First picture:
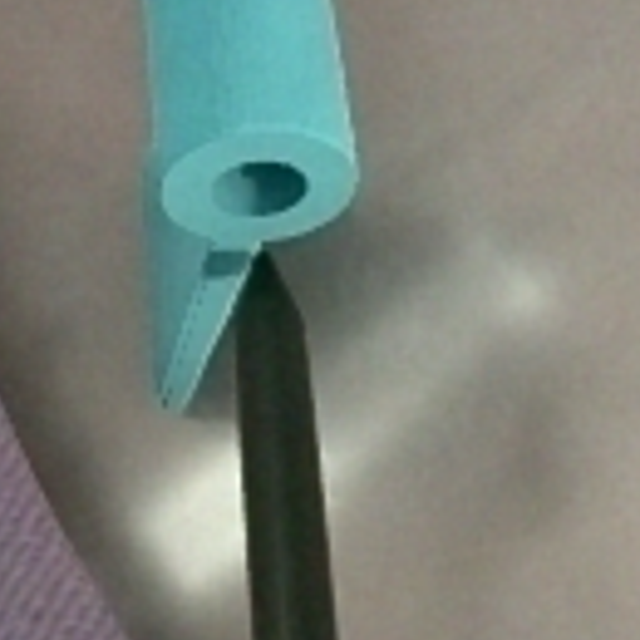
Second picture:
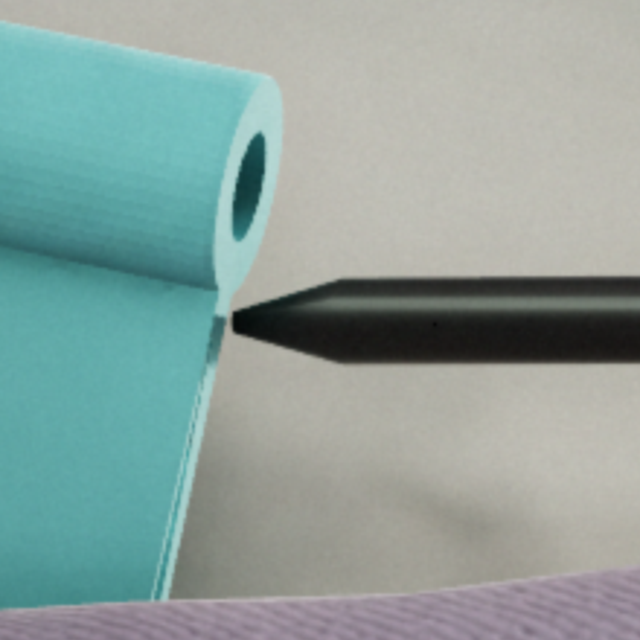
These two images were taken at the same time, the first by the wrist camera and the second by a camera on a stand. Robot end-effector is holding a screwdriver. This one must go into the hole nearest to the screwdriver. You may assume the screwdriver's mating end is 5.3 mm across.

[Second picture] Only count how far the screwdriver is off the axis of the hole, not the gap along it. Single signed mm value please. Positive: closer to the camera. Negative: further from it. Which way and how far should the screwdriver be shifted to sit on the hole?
2.3
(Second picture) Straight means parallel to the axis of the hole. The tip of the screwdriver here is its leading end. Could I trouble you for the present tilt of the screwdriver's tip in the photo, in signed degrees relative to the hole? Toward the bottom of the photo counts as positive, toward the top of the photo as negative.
+12°
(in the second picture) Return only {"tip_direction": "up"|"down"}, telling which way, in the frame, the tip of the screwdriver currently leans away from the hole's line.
{"tip_direction": "down"}
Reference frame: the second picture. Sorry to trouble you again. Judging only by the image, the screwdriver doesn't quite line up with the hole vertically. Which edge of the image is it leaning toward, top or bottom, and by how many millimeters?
Bottom, 8.2 mm
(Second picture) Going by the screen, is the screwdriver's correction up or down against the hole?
The correction is up on the screen.
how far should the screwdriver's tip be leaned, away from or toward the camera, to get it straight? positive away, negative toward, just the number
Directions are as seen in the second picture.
-4°
